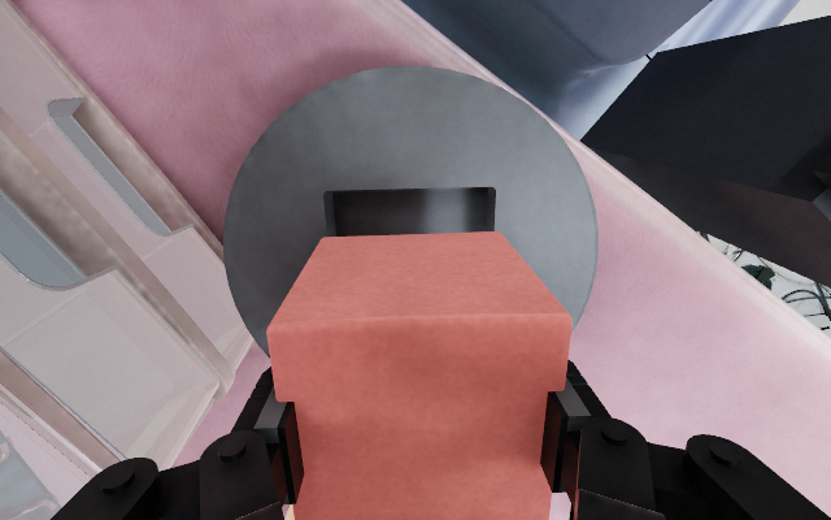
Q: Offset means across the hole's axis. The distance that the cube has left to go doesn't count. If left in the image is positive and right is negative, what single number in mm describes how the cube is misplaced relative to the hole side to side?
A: -1.0 mm
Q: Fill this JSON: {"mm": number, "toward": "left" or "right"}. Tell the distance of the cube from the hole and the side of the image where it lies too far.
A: {"mm": 1.0, "toward": "right"}
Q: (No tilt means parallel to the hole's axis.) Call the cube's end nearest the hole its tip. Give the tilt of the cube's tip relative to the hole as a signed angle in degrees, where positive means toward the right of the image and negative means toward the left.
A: -1.8°
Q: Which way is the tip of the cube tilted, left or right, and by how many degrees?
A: Left, 1.8 degrees
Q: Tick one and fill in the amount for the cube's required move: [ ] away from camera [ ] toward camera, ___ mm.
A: Toward camera, 9.0 mm
